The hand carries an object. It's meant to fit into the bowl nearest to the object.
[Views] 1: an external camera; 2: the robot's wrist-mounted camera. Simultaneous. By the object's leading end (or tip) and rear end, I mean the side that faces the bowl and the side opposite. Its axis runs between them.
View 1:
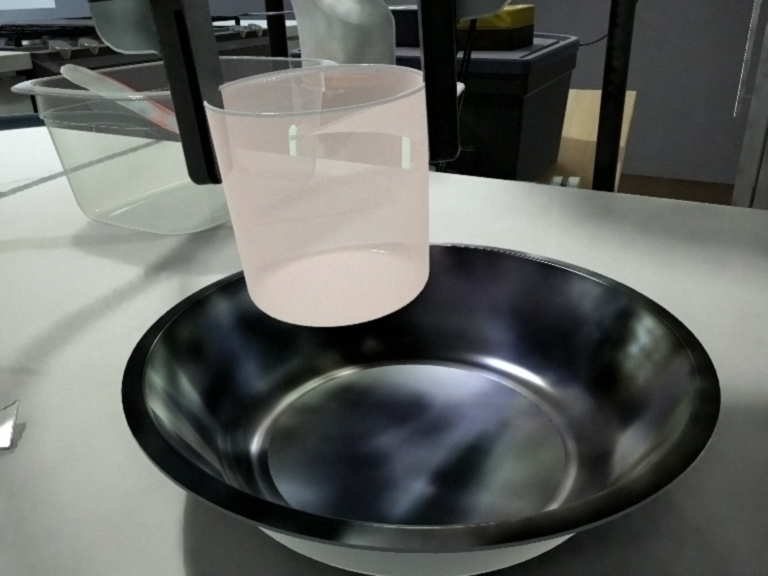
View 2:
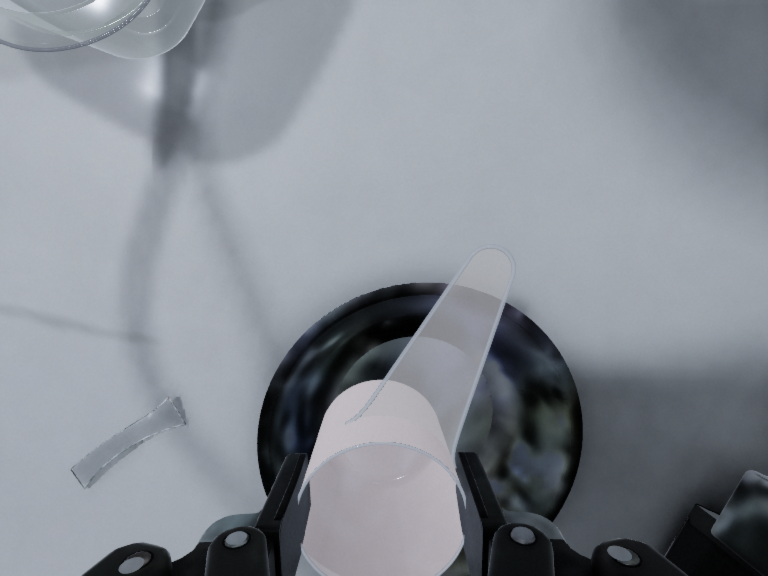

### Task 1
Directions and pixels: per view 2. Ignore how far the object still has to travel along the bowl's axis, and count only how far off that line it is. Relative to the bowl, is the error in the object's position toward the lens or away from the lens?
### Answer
Toward the lens

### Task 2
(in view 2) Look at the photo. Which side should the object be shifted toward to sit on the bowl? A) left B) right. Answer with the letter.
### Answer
B

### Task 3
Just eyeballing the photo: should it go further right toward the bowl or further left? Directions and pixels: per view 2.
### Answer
It should go further right.

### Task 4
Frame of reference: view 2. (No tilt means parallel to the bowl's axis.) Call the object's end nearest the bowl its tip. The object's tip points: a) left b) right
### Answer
b

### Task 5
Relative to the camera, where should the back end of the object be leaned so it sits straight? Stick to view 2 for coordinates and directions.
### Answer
Toward the camera
